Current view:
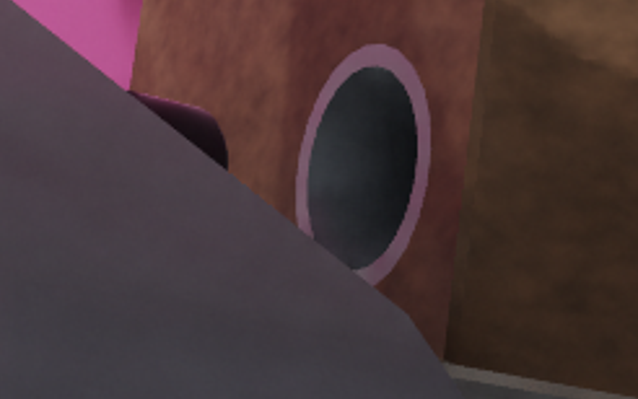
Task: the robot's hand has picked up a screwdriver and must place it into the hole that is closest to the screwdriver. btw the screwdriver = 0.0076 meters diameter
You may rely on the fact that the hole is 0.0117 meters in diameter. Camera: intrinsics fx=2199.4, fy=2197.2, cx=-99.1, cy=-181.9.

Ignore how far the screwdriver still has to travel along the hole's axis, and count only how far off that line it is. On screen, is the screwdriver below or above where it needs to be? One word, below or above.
below
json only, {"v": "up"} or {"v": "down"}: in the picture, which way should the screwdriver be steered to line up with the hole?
{"v": "up"}
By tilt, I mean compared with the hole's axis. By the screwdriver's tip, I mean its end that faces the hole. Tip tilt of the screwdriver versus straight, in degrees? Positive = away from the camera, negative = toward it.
+7°
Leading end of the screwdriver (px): [197, 171]
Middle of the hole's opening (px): [360, 167]
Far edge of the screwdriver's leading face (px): [162, 164]
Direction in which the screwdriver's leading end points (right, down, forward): [0.89, 0.22, 0.41]
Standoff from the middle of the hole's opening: 10.2 mm
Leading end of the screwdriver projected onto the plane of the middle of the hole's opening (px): [355, 204]
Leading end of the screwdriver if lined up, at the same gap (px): [202, 134]
